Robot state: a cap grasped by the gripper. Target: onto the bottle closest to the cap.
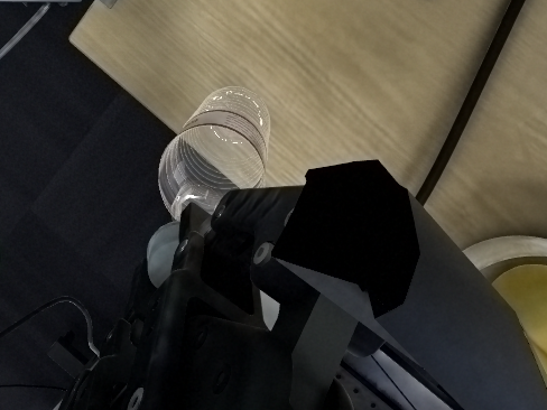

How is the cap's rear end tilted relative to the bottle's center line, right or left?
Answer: right
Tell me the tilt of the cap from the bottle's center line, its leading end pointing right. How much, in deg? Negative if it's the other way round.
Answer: -10
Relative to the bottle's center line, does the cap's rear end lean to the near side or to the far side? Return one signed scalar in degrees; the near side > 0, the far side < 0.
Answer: 7
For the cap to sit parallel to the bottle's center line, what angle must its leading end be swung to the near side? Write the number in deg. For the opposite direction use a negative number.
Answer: 7
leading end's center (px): (181, 253)
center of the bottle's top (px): (195, 215)
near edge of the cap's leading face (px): (193, 222)
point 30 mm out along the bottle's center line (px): (182, 248)
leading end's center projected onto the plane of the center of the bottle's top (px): (196, 215)
